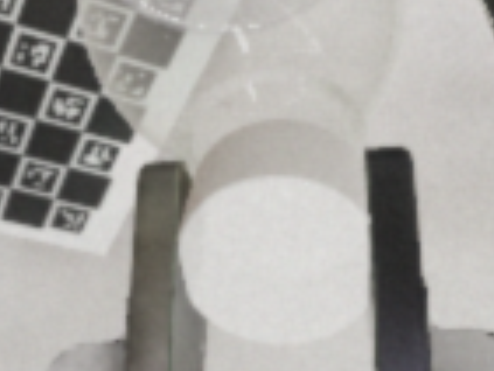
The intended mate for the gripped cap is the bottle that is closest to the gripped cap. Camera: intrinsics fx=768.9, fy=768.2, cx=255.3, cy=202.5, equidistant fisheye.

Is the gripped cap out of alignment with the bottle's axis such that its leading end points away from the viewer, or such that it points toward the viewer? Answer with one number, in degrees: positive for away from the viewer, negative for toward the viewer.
18.9

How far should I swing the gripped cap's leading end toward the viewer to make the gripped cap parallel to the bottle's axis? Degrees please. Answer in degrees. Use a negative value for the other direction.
18.9

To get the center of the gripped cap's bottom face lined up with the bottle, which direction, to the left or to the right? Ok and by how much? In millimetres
Left, 0.1 mm

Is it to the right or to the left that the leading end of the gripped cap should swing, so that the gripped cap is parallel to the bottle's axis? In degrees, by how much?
Left, 7.5 deg
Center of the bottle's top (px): (273, 152)
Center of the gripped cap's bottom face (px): (283, 203)
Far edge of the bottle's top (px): (284, 214)
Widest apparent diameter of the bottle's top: 195 px
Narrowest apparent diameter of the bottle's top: 138 px
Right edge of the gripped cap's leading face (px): (375, 192)
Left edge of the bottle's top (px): (176, 170)
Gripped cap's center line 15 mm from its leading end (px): (279, 257)
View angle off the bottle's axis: 45.3 deg
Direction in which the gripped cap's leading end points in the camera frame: [0.07, -0.51, 0.86]
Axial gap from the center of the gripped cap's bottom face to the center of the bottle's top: 11.2 mm
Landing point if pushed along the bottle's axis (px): (273, 154)
